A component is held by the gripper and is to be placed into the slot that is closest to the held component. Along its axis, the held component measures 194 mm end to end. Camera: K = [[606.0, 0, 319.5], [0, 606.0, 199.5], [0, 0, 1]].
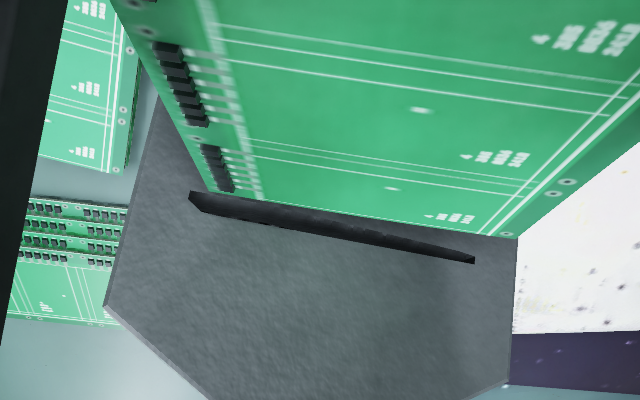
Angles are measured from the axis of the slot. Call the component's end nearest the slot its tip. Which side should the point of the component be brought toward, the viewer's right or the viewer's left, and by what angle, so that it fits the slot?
The viewer's left, 15°
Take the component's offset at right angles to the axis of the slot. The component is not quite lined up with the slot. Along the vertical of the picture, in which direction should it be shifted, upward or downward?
Downward
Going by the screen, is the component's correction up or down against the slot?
The correction is down on the screen.
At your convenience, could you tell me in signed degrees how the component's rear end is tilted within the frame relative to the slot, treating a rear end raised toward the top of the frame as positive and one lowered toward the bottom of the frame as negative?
+3°
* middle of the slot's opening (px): (339, 228)
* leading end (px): (360, 213)
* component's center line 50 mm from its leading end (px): (380, 134)
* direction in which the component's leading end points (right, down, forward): [-0.01, 0.31, 0.95]
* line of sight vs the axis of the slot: 21°
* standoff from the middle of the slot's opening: 11.1 mm
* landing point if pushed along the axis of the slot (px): (347, 222)
